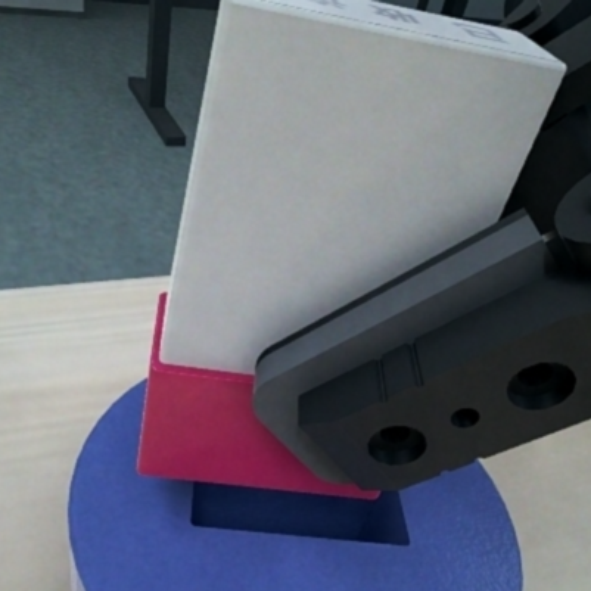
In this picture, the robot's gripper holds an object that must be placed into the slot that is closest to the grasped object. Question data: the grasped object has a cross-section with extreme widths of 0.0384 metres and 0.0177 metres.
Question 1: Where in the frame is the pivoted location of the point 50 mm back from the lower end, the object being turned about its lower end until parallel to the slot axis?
[330, 156]
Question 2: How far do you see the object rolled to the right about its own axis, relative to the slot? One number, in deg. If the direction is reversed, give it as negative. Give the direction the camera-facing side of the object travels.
+1
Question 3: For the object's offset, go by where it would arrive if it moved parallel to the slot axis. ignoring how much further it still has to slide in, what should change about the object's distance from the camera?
make it farther
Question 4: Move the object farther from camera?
Yes
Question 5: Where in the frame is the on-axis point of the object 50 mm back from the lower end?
[346, 159]
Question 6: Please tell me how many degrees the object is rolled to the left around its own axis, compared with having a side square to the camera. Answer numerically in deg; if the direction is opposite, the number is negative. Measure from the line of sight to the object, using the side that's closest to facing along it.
-15
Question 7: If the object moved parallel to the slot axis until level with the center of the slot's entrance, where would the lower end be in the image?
[244, 498]
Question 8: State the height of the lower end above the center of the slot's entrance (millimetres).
14.7 mm
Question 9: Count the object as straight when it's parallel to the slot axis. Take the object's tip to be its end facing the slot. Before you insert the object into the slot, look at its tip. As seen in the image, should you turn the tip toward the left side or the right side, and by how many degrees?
The right side, 2 degrees
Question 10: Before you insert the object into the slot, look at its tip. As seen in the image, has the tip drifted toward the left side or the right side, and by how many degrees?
The left side, 2 degrees
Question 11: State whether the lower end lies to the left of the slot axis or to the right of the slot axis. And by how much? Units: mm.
left, 9.2 mm
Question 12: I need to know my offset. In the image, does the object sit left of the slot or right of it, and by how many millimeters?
Left of it, 9.2 mm
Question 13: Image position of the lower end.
[257, 445]
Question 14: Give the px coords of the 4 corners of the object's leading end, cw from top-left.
[147, 393], [359, 419], [378, 501], [135, 475]
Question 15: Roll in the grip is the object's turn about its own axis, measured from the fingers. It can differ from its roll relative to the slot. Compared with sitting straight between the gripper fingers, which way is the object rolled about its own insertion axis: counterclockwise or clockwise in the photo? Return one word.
counterclockwise
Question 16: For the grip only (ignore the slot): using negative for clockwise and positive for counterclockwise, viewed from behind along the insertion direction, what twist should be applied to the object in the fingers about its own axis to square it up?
-5°
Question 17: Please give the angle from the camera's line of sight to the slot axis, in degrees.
39°
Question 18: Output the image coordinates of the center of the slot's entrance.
[298, 492]
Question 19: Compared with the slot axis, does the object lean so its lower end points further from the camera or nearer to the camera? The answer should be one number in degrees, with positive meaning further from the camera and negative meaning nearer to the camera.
-1
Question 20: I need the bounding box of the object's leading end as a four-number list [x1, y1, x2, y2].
[135, 393, 378, 501]
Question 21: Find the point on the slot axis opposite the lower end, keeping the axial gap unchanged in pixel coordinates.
[316, 440]
